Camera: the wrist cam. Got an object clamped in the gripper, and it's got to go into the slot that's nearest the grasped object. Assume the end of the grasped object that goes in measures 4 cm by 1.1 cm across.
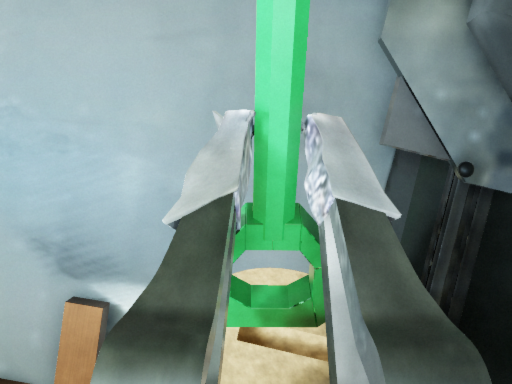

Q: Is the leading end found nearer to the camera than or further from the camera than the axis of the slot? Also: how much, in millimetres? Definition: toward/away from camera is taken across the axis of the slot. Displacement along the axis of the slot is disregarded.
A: 15 mm nearer
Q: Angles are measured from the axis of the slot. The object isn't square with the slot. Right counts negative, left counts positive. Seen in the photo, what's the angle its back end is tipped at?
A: 9°
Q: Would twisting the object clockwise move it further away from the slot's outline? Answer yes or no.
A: No
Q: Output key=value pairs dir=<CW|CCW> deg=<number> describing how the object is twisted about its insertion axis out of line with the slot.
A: dir=CCW deg=9
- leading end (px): [268, 315]
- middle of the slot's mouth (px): [290, 340]
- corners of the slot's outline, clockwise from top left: [241, 317], [342, 340], [341, 365], [236, 340]
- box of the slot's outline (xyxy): [236, 317, 342, 365]
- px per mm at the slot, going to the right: 2.6
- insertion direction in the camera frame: [-0.17, 0.81, 0.56]
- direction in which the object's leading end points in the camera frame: [-0.02, 0.83, 0.55]
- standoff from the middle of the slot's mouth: 26 mm
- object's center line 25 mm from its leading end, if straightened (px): [283, 260]
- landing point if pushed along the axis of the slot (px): [255, 362]
